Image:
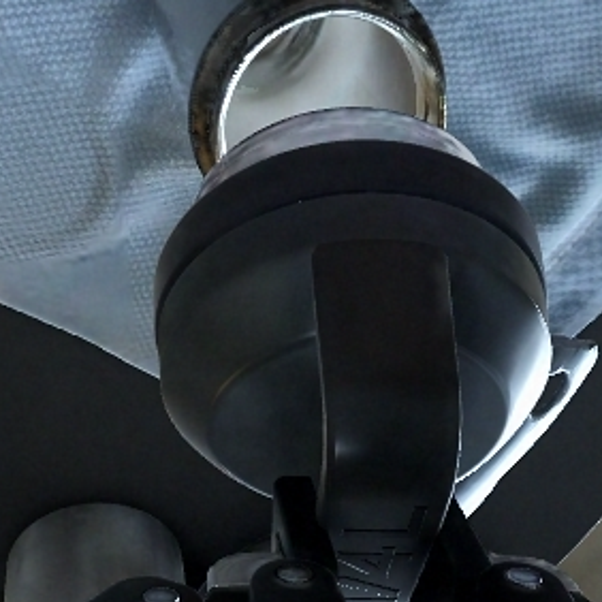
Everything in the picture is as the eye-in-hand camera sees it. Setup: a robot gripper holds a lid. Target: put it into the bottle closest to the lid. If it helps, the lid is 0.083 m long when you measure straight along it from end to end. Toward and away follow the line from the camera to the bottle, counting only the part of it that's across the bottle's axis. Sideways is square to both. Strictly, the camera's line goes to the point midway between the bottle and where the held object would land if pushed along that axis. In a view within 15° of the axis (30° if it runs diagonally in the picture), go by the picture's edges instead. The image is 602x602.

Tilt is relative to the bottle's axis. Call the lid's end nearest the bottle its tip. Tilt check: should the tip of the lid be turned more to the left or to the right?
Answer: left
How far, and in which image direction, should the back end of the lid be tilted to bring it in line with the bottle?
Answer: 16° to the right
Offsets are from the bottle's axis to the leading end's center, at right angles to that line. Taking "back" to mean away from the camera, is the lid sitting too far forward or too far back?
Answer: too far forward
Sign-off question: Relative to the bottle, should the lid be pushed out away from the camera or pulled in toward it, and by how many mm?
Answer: Out away from the camera, 20.1 mm
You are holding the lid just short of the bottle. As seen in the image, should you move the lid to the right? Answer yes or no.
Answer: Yes
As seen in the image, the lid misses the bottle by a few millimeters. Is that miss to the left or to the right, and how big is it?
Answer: To the left, 12.7 mm
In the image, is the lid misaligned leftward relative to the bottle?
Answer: Yes
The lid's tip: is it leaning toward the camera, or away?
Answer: toward
